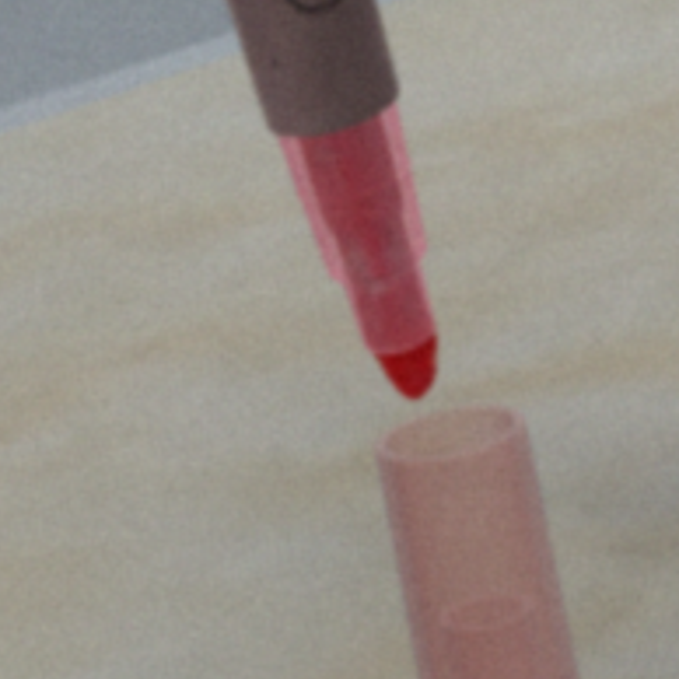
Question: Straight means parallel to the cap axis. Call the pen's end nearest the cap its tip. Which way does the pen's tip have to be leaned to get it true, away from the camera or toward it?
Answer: Toward
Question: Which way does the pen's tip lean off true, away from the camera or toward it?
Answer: Away
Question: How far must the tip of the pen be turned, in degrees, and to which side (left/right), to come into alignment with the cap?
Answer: 4 degrees, left
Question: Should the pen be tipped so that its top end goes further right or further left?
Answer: right
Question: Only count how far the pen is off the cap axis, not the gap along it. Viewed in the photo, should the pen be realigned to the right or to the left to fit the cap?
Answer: Right
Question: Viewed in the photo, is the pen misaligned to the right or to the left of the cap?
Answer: Left
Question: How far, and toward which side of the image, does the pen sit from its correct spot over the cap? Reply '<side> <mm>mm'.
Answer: left 2mm
